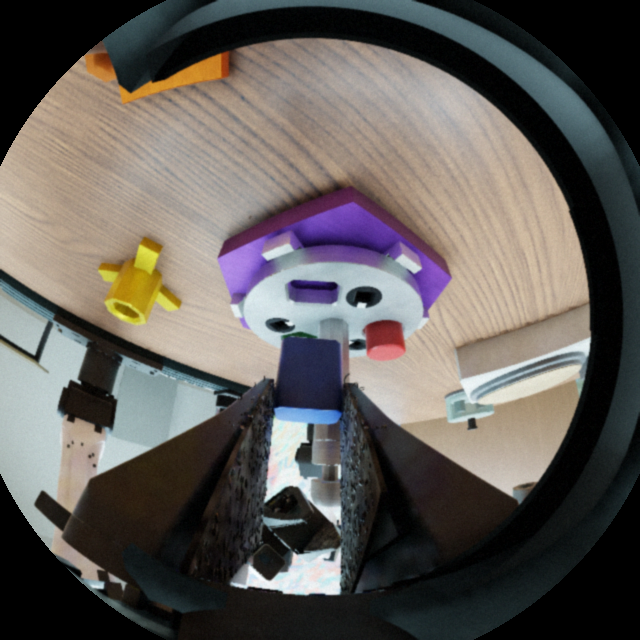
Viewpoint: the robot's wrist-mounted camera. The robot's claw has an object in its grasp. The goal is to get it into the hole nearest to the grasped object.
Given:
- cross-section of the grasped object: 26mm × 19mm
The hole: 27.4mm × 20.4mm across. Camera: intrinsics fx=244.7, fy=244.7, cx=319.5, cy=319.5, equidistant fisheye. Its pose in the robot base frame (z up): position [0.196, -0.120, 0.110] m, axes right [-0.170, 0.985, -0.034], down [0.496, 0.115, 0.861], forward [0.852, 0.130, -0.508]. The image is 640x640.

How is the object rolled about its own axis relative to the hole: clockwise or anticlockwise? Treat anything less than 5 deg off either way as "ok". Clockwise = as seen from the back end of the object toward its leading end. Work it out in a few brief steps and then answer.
Across its leading end, its midline runs from (282, 346) to (339, 350)
Matched to the hole, that would run from (282, 347) to (339, 350)
So it's rolled about 2° clockwise
=> ok
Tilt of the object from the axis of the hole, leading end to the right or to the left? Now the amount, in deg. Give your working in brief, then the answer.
Leading end at (310, 348)
30 mm back along its center line: (307, 412)
If it were straight, that would be at (307, 415)
The difference has a component of 0.0 px to the left
At about 2.51 px/mm, that's 0.0 / 2.51 = 0.0 mm
Its back end leans asin(0.0 / 30) = 0° that way
=> 0 deg
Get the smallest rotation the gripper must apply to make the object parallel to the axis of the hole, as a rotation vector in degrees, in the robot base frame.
[-1, 9, 0]
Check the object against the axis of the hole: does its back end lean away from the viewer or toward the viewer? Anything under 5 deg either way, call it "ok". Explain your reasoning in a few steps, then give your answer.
If it were straight, the object would be seen about 66° from end-on
It's seen about 57° from end-on
Its back end leans 66 - 57 = 9° toward the viewer, so its leading end points away from the viewer
=> toward
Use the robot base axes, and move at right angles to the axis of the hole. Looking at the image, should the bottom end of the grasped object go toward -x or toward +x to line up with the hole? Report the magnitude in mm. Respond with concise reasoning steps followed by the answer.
Move to the right ≈ -0.4 mm, along [-0.11, 0.99, 0.00]
Move away from the viewer ≈ 3.6 mm, along [0.99, 0.11, 0.00]
x: -0.4 × -0.11 + 3.6 × 0.99 = 3.6 mm
=> +x, 3.6 mm
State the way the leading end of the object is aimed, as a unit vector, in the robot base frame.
[0.16, 0.02, -0.99]
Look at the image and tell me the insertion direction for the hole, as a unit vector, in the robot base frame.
[0.00, 0.00, -1.00]
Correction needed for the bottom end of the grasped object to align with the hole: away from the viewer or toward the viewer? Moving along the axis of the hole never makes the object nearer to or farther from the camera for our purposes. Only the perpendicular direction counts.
away
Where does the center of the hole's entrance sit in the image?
(313, 294)
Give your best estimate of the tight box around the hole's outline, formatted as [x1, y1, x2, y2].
[285, 280, 341, 306]
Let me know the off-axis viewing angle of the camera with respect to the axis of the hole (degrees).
54 deg
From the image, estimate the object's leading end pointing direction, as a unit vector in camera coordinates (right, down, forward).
[0.02, -0.77, 0.64]
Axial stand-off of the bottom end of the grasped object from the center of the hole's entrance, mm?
33.0 mm
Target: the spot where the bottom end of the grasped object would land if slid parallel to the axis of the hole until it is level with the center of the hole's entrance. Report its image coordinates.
(314, 290)
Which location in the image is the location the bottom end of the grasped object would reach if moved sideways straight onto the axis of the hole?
(309, 351)
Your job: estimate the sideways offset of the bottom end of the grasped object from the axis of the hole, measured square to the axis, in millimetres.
3.6 mm
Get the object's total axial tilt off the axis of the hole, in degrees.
9 deg
